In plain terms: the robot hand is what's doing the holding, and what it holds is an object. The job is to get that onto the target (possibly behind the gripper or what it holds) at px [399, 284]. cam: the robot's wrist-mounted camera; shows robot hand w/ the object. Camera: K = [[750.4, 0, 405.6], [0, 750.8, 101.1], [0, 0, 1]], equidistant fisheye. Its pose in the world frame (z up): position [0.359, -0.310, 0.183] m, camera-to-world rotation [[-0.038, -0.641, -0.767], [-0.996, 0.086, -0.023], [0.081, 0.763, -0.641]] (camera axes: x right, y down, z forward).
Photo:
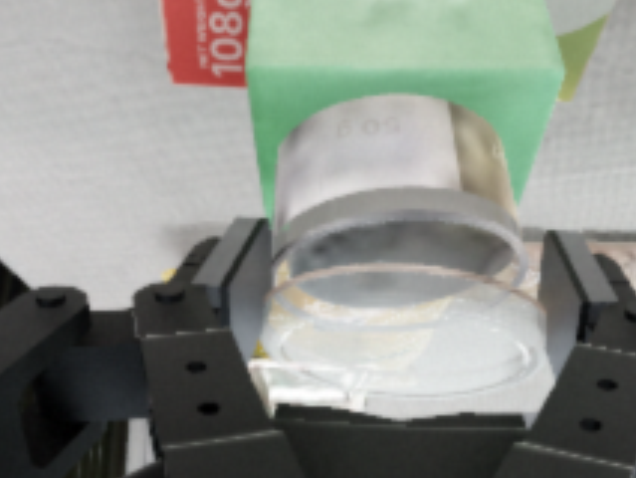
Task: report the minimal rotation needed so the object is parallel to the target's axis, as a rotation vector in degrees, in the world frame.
[8, 1, 0]
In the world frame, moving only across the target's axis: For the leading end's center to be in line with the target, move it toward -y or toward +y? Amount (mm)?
+y, 0.6 mm
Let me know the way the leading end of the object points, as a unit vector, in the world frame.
[0.01, -0.14, -0.99]
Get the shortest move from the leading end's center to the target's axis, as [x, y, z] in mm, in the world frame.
[-0.1, 0.6, 0.0]
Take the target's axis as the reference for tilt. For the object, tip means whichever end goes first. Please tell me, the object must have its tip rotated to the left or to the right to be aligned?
To the left.
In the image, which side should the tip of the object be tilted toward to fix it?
Left
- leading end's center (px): x=405, y=327
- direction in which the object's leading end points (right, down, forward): [0.05, -0.77, 0.63]
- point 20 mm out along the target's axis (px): x=406, y=367
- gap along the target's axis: 10.7 mm
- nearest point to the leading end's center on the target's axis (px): x=402, y=327
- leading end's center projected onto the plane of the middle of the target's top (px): x=401, y=284
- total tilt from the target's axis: 8°
